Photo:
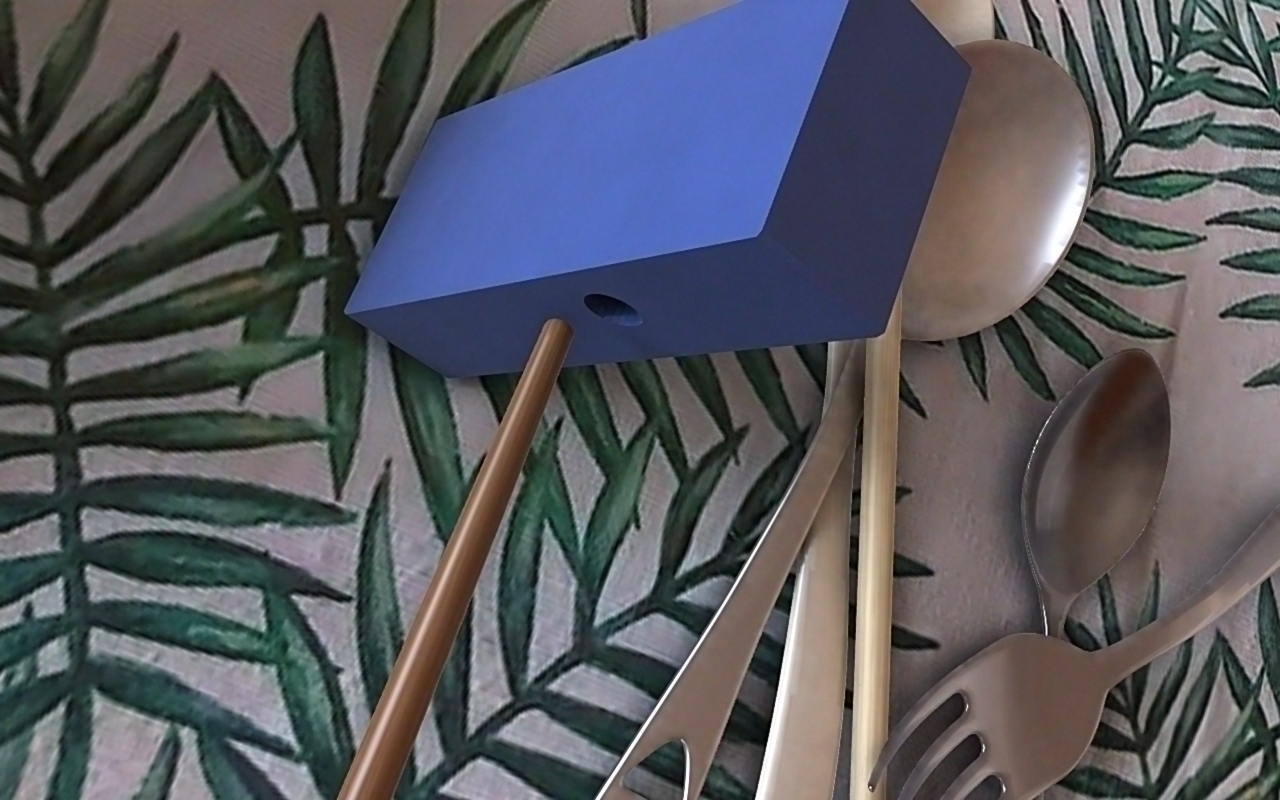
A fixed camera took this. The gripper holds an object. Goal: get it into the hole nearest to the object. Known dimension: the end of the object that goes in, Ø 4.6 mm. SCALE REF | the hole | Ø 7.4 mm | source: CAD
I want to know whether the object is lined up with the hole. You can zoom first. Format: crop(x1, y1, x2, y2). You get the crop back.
crop(350, 240, 650, 540)
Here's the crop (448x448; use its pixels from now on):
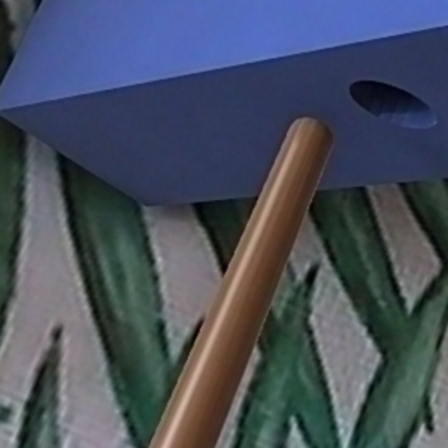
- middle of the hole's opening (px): (392, 104)
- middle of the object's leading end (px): (316, 123)
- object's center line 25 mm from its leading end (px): (195, 415)
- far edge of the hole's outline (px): (385, 120)
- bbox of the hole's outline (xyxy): [348, 80, 436, 128]
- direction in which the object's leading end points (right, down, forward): [0.34, -0.89, 0.30]
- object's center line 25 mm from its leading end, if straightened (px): (194, 412)
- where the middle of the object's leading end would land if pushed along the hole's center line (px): (334, 81)
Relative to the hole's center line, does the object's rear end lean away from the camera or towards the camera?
away
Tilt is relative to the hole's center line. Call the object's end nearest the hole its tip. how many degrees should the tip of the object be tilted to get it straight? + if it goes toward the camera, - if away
-2°
